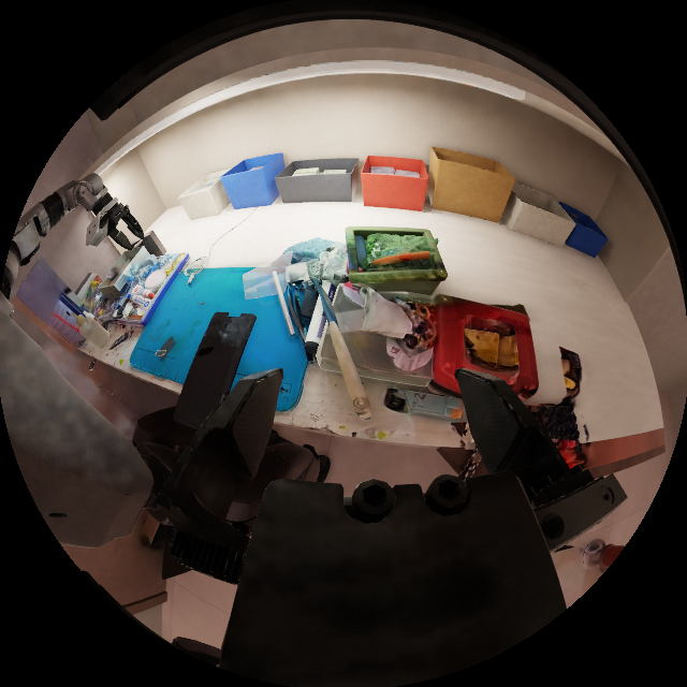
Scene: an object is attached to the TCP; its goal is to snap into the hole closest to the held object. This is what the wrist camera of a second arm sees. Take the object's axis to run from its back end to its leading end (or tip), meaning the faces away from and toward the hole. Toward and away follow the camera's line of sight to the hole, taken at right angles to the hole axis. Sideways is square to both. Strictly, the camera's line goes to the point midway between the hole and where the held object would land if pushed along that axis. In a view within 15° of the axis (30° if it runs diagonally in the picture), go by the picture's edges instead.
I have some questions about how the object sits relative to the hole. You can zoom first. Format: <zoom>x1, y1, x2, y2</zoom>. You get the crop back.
<zoom>60, 180, 170, 290</zoom>
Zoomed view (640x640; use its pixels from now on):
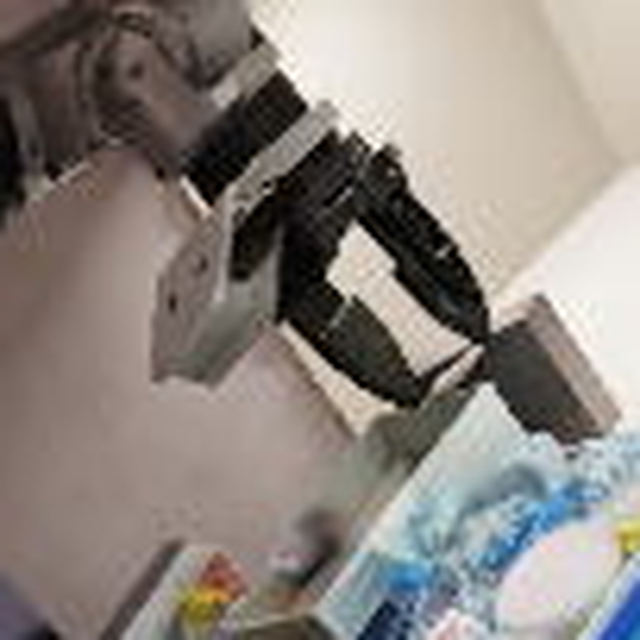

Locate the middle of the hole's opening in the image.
(448, 382)

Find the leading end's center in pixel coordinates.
(461, 360)

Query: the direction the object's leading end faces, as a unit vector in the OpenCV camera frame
[-0.26, -0.83, 0.49]

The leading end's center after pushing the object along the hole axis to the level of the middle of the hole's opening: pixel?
(465, 355)
